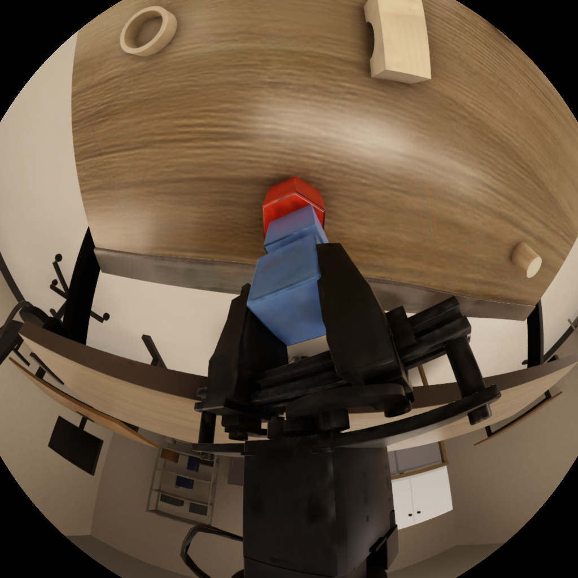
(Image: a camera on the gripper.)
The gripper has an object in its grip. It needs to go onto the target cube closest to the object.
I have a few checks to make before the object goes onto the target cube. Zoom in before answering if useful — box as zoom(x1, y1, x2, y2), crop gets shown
zoom(230, 170, 390, 330)
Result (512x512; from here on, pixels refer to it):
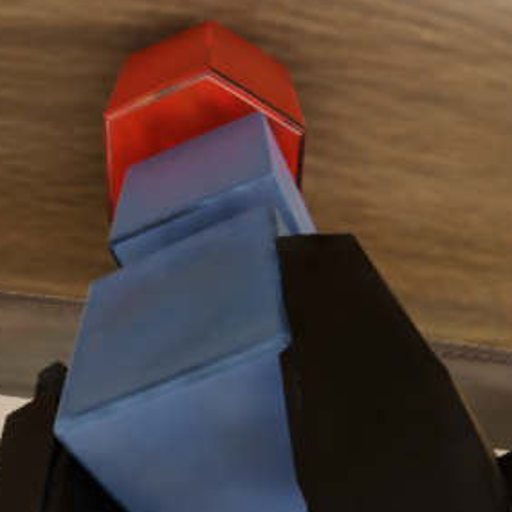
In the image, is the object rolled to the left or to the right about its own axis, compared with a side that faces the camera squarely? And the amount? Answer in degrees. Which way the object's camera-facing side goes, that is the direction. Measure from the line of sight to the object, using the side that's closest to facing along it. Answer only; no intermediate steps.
27 degrees left
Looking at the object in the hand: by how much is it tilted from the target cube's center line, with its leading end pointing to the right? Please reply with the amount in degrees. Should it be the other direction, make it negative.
1
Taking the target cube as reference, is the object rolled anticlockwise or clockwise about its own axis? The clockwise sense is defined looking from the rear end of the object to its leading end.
anticlockwise
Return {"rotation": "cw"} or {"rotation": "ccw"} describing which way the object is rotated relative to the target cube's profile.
{"rotation": "ccw"}
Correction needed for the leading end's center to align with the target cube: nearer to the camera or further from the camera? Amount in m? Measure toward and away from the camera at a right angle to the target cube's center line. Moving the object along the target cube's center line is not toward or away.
0.000 m
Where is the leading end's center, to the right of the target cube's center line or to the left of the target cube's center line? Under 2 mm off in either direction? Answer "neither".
neither
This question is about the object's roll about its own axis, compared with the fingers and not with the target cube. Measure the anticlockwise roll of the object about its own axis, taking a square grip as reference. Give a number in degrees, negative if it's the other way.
-7
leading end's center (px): (223, 321)
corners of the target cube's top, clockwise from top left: (100, 243), (273, 171), (342, 327), (187, 381)
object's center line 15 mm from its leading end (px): (223, 389)
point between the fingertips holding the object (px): (213, 362)
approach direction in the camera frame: [0.03, -0.64, 0.76]
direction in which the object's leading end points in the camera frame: [0.04, -0.65, 0.76]
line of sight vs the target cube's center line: 33 degrees
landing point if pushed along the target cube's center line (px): (223, 286)
